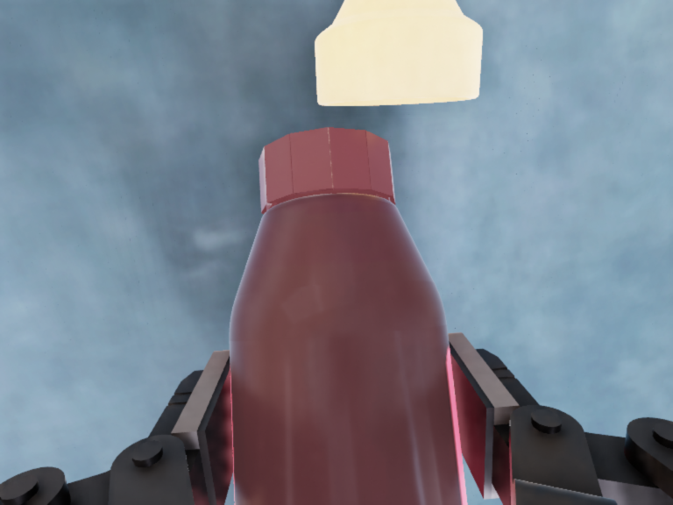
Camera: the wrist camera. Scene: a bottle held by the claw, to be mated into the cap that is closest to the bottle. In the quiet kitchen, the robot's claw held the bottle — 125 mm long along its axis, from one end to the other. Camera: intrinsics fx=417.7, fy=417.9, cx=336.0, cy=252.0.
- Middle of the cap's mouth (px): (396, 102)
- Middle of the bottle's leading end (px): (325, 157)
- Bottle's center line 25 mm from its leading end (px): (331, 244)
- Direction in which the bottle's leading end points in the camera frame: [-0.07, -0.98, 0.16]
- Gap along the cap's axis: 14.0 mm
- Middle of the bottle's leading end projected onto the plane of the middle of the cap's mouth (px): (323, 104)
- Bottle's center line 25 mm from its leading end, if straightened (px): (329, 242)
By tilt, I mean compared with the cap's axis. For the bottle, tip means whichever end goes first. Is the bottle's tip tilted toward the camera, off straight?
No.
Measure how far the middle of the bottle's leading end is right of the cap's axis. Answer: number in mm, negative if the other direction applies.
-19.9
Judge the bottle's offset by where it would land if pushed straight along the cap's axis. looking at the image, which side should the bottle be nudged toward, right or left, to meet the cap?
right
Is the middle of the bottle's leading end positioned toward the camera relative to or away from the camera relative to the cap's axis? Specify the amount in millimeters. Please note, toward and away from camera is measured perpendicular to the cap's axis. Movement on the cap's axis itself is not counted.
Unclear from this view: probably between 10.0 mm toward and 3.0 mm away. I'd look again from closer, or from another side.
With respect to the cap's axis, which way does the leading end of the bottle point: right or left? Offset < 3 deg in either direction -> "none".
Left
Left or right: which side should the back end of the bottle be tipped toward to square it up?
Left
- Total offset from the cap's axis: 20.0 mm
